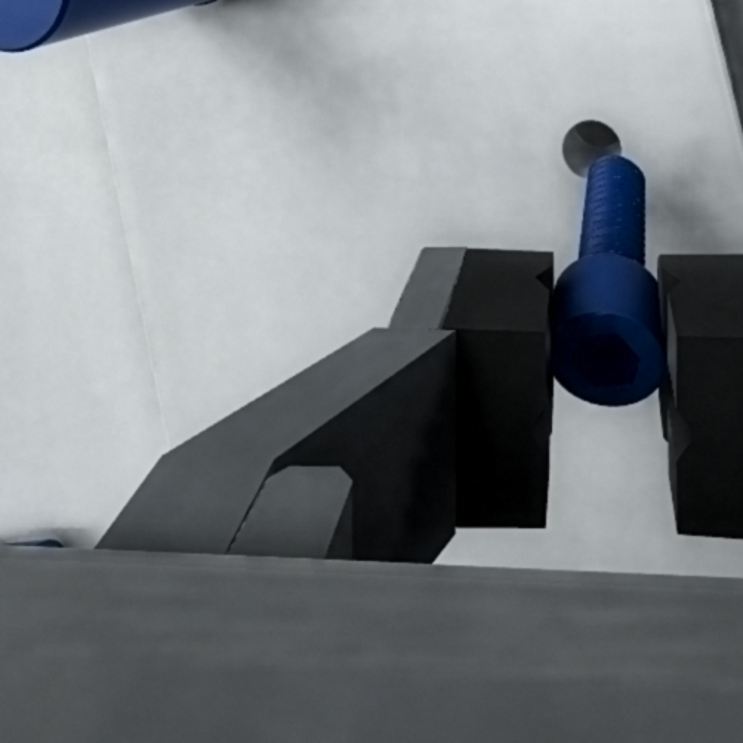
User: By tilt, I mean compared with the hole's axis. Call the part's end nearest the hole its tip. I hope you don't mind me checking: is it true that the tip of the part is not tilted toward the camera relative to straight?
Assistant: No
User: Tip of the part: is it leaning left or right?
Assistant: Left.
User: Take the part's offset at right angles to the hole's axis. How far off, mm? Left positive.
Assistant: -4.2 mm
